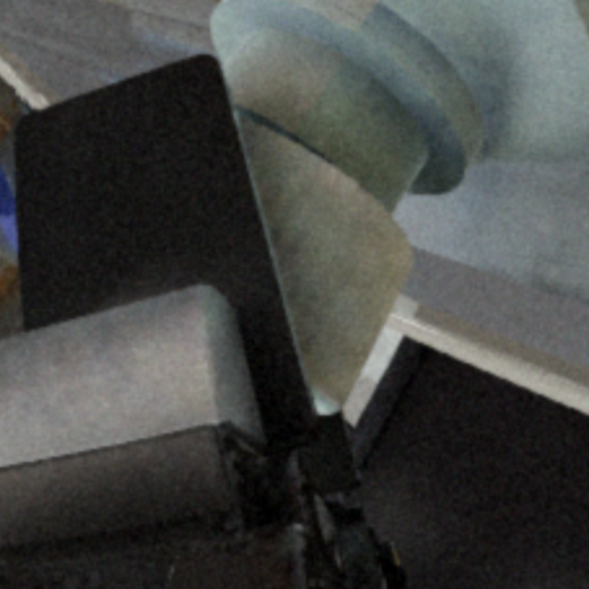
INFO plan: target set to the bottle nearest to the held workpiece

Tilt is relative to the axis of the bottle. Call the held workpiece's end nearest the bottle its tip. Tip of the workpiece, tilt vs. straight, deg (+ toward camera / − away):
-4.4°
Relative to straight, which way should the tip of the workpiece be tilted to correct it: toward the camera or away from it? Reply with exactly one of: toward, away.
toward
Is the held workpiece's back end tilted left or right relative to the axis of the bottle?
right
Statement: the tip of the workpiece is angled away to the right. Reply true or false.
false
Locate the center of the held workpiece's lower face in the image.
(262, 196)
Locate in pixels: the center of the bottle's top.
(283, 172)
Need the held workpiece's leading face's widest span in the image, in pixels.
330 px
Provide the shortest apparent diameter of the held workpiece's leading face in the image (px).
106 px
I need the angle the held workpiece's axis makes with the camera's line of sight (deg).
71.9°
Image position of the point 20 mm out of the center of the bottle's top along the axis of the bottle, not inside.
(188, 306)
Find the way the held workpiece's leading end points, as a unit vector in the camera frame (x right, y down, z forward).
[0.47, -0.82, 0.33]
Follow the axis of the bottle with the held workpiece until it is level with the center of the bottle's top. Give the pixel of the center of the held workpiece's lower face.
(278, 173)
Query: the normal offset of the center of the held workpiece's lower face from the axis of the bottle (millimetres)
2 mm
